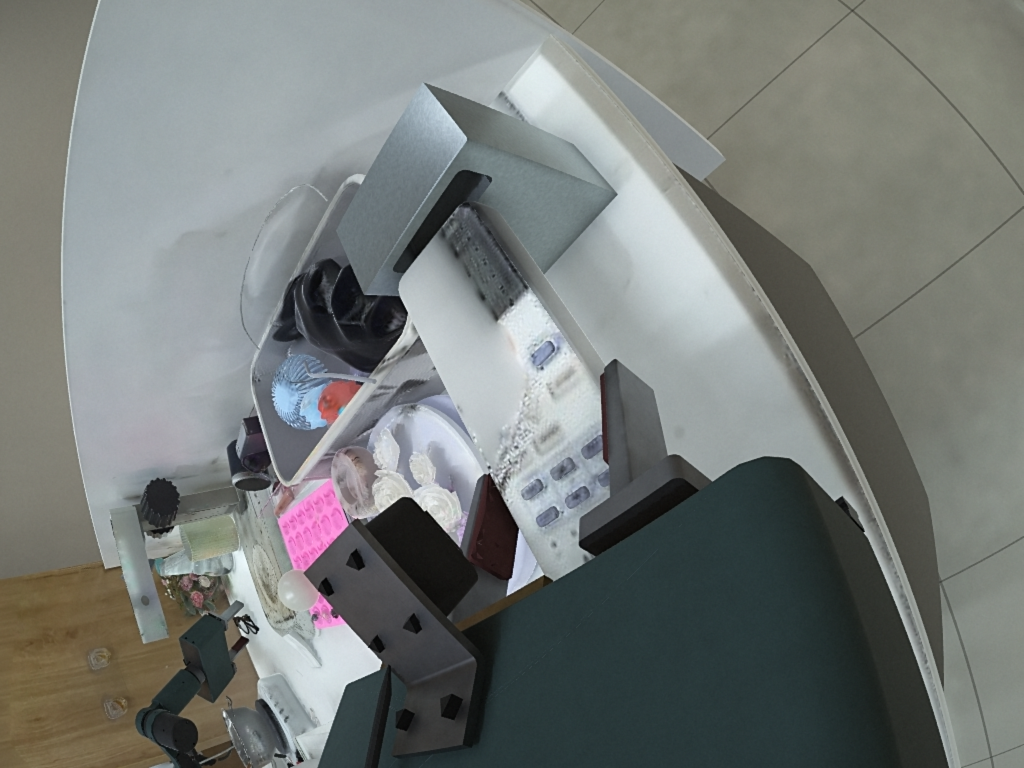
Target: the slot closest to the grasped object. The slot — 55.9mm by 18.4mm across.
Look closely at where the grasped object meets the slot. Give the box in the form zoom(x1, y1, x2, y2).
zoom(180, 0, 730, 550)
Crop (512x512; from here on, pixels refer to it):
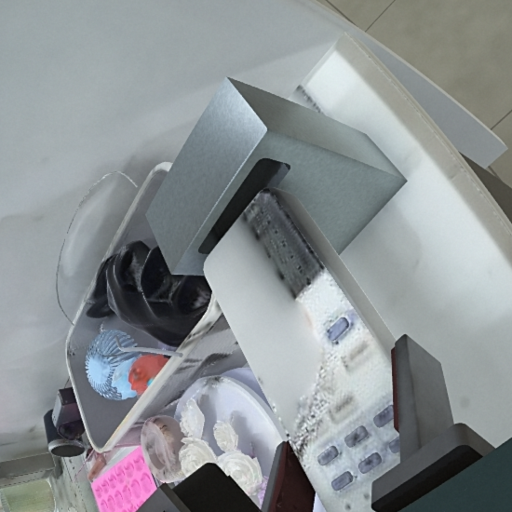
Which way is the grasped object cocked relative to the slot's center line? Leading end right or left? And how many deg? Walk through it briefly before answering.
Leading end at x=242, y=227
50 mm back along its center line: x=294, y=313
If it were straight, that would be at x=294, y=314
The difference has a component of 0.7 px right
At about 2.51 px/mm, that's 0.7 / 2.51 = 0.3 mm
Its rear end leans asin(0.3 / 50) = 0° that way
So: 0 degrees
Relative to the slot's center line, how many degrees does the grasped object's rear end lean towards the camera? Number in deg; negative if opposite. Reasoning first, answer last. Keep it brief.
If it were straight, the grasped object would be seen about 53° from end-on
It's seen about 53° from end-on
Its rear end leans 53 - 53 = 0°
So: 0
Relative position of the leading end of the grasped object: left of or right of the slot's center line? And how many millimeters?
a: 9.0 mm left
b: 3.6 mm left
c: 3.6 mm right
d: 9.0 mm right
b
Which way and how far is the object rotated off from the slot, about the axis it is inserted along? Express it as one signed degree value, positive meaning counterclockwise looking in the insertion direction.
-5°
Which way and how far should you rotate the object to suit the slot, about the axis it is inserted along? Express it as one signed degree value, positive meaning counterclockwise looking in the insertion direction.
+5°
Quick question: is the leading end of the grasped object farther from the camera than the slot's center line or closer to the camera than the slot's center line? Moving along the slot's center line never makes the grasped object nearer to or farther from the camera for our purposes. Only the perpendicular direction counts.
farther
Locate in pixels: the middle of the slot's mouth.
x=242, y=210
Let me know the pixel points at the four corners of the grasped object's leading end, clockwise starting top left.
x=262, y=183, x=287, y=192, x=226, y=265, x=200, y=261
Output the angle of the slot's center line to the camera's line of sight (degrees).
52
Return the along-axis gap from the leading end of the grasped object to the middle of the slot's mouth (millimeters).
1.6
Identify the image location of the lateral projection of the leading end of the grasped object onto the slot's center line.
x=243, y=212
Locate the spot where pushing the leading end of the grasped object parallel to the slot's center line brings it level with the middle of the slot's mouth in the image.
x=241, y=224
